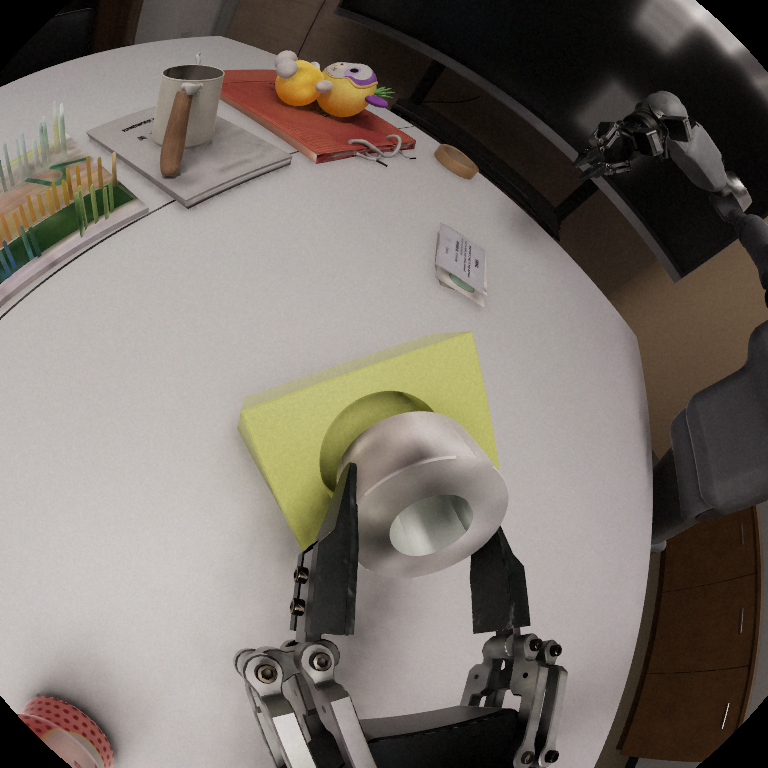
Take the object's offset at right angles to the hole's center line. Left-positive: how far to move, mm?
4.2 mm
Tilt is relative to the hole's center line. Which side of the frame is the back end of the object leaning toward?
Left
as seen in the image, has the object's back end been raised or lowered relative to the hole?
it's been lowered.
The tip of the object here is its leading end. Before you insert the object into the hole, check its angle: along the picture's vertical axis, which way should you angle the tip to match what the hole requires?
Down
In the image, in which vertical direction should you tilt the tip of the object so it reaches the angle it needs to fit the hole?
Down
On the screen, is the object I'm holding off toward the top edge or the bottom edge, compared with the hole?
bottom
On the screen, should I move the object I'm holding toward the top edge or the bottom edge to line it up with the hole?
top
